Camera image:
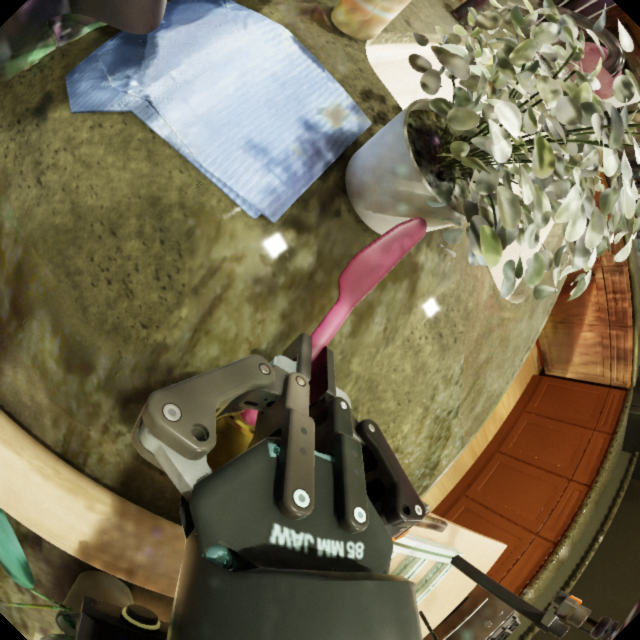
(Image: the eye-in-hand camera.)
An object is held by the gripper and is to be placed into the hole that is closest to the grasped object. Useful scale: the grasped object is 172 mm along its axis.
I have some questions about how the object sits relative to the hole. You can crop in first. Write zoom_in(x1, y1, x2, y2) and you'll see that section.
zoom_in(180, 380, 280, 480)
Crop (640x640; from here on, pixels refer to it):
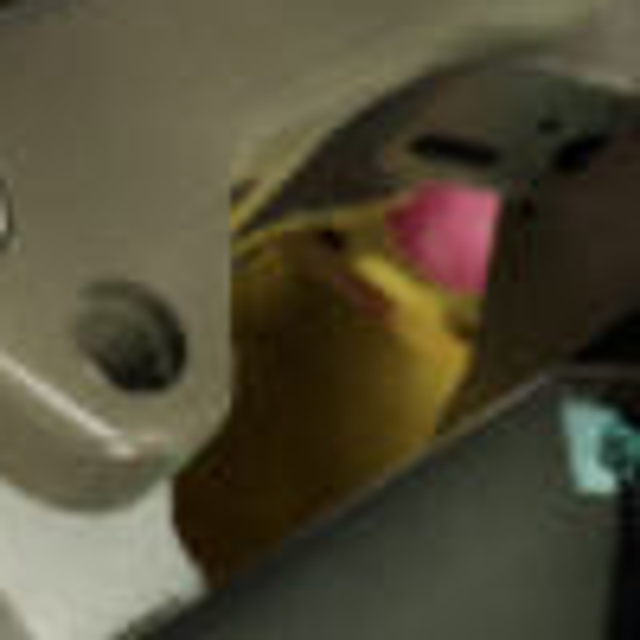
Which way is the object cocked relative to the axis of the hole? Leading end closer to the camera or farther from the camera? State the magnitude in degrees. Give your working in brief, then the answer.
If it were straight, the object would be seen about 79° from end-on
It's seen about 67° from end-on
Its back end leans 79 - 67 = 12° closer to the camera, so its leading end points farther from the camera
Final answer: Farther, 12°
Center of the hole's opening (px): (409, 293)
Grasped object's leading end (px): (426, 277)
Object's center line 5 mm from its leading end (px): (456, 241)
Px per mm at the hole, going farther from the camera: 2.0
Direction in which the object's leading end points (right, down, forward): [-0.63, 0.77, -0.02]
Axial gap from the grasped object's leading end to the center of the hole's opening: 2.3 mm
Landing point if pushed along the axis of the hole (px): (412, 294)
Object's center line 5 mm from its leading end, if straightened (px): (457, 239)
